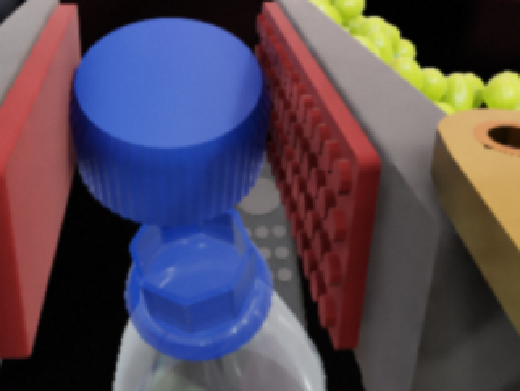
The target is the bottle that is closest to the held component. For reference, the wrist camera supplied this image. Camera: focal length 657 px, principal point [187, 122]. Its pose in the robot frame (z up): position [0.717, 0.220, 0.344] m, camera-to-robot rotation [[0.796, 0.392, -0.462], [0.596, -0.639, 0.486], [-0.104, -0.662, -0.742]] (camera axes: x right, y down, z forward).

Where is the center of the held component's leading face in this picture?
[170, 148]

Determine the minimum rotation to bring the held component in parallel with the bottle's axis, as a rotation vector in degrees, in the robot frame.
[4, -4, 0]

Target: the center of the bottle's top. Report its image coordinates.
[190, 247]

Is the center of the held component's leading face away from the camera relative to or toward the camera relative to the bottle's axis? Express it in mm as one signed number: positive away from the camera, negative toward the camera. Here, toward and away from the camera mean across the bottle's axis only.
0

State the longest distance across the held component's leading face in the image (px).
187 px

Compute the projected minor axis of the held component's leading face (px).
143 px

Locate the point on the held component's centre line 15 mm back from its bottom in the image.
[168, 81]

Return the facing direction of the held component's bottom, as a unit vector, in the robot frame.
[-0.07, -0.07, -0.99]

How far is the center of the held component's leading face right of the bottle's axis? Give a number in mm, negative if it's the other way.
0

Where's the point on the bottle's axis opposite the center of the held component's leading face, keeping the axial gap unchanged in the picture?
[171, 147]

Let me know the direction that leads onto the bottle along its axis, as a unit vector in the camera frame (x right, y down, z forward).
[0.10, 0.66, 0.74]

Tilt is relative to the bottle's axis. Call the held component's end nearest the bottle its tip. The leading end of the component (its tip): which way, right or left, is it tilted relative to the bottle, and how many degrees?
Left, 5.9°

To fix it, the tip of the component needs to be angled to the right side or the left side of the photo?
It needs to be angled to the right side.

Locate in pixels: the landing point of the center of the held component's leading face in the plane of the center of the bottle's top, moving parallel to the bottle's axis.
[190, 248]

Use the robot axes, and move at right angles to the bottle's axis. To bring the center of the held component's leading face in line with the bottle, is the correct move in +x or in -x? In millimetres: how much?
0 mm

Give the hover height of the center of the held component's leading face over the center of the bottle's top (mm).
31 mm

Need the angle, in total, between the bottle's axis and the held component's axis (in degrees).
5.9°
